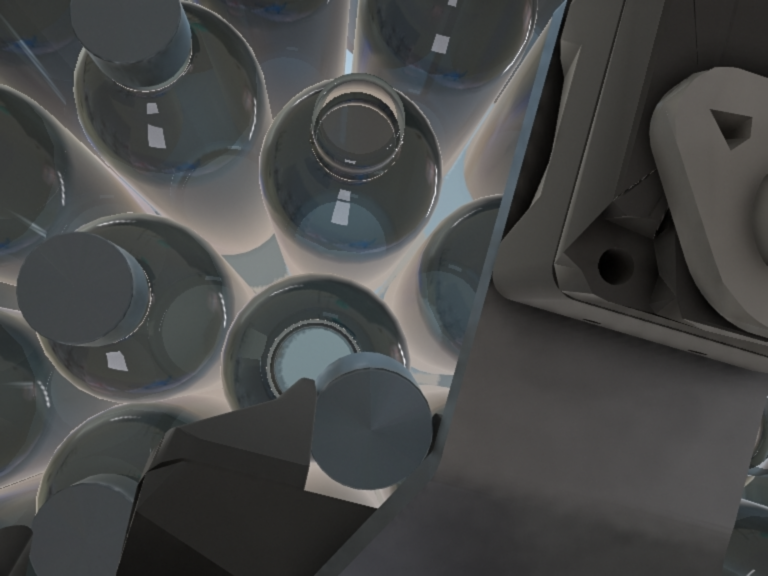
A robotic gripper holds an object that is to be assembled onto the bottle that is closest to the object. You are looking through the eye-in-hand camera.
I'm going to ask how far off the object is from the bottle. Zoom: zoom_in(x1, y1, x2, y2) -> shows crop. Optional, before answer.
zoom_in(240, 256, 560, 576)
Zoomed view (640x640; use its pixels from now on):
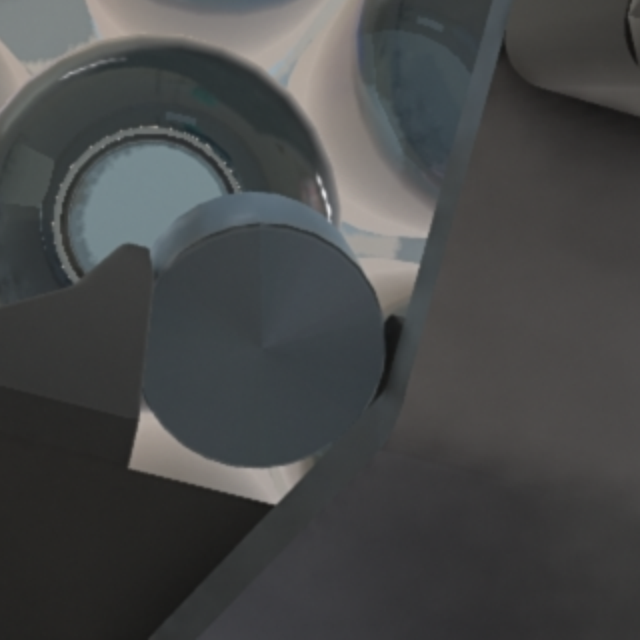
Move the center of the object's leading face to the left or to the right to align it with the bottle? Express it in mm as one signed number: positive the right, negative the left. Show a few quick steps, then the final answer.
Leading end at (250, 305), bottle at (149, 222)
Gap along the axis ≈ 11.4 mm
Pushed straight on, it lands at (245, 300)
Its miss has a component of 96.9 px to the right
Scale that way ≈ 7.84 px/mm
Offset = 96.9 / 7.84 = 12.4 mm
So: -12.4
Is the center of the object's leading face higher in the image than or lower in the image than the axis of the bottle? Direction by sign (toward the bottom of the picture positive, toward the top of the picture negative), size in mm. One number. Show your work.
Leading end at (250, 305), bottle at (149, 222)
Gap along the axis ≈ 11.4 mm
Pushed straight on, it lands at (245, 300)
Its miss has a component of 78.1 px toward the bottom of the picture
Scale that way ≈ 7.89 px/mm
Offset = 78.1 / 7.89 = 9.9 mm
So: 9.9
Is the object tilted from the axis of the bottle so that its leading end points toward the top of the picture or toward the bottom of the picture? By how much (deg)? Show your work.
Leading end at (250, 305)
10 mm back along its center line: (256, 330)
If it were straight, that would be at (255, 310)
The difference has a component of 20.1 px toward the bottom of the picture
At about 8.87 px/mm, that's 20.1 / 8.87 = 2.3 mm
Its tail end leans asin(2.3 / 10) = 13° that way, so its leading end points toward the top of the picture
So: Up, 13°
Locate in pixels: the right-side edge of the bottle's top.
(245, 222)
